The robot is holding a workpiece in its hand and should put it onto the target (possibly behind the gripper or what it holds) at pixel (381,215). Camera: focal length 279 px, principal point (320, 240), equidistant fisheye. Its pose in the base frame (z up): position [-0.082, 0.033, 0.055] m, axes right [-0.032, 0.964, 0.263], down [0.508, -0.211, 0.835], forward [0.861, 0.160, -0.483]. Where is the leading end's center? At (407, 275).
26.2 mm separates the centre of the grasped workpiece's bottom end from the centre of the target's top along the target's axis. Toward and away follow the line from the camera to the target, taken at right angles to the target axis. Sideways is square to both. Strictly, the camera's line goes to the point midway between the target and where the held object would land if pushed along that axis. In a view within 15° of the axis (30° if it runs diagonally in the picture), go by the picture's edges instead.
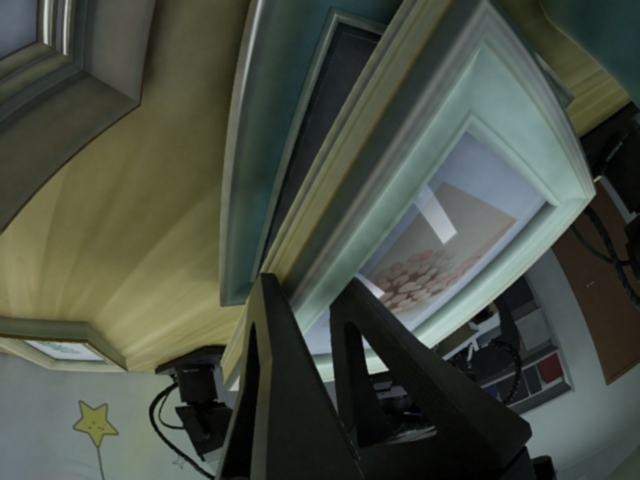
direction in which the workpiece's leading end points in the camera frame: [-0.26, -0.72, 0.65]
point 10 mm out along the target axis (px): (389, 233)
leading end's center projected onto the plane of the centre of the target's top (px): (387, 230)
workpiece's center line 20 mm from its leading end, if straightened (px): (422, 312)

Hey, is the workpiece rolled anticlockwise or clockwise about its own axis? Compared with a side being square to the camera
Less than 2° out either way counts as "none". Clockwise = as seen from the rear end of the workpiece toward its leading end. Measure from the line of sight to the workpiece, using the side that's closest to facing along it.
anticlockwise

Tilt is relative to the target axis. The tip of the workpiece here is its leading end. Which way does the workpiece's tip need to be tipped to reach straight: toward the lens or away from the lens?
Toward the lens, by 11°.

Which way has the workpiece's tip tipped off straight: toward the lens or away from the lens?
Away from the lens, by 11°.

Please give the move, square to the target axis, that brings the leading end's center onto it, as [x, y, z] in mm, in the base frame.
[-15.9, -7.5, 0.0]

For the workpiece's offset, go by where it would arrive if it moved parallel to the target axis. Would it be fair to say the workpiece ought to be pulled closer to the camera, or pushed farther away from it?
pulled

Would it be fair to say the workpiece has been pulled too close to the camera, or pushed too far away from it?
pushed

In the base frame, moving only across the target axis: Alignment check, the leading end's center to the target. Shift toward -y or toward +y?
-y

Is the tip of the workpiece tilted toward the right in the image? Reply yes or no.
no

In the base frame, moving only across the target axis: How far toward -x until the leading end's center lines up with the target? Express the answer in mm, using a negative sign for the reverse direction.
16

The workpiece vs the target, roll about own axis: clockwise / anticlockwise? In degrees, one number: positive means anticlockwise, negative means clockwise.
-11

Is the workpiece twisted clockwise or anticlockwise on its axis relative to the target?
clockwise
